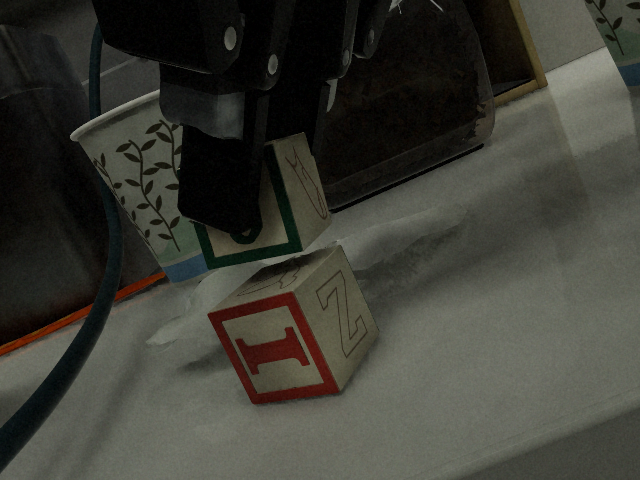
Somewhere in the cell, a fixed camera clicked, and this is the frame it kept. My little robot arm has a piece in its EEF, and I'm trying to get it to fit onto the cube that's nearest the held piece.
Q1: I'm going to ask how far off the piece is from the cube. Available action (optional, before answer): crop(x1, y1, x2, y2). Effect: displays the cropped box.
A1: crop(200, 120, 420, 340)
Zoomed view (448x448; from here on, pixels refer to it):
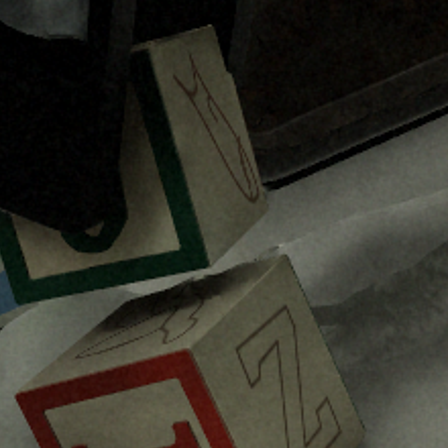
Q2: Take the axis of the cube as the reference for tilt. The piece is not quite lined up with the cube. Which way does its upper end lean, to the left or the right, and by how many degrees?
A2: To the right, 8.6°
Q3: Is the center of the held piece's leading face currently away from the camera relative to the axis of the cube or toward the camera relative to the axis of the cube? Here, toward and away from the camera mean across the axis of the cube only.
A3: Away
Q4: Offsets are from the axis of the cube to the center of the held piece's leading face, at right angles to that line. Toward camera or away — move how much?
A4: 13.3 mm toward the camera.
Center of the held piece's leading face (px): (149,256)
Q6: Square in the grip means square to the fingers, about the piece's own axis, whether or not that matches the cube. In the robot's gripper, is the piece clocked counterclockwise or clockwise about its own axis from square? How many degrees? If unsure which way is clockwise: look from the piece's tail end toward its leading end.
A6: Counterclockwise, 9.9 deg
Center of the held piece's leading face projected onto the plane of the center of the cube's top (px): (166,292)
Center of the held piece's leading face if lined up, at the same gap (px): (135,282)
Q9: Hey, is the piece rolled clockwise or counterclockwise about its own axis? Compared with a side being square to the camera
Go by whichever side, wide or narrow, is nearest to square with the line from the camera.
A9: Clockwise
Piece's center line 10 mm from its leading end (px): (130,191)
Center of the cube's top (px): (153,320)
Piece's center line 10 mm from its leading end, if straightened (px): (120,195)
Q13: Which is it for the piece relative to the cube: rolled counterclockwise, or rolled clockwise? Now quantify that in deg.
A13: Counterclockwise, 11.1 deg
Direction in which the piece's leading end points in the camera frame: [0.26, 0.94, 0.20]
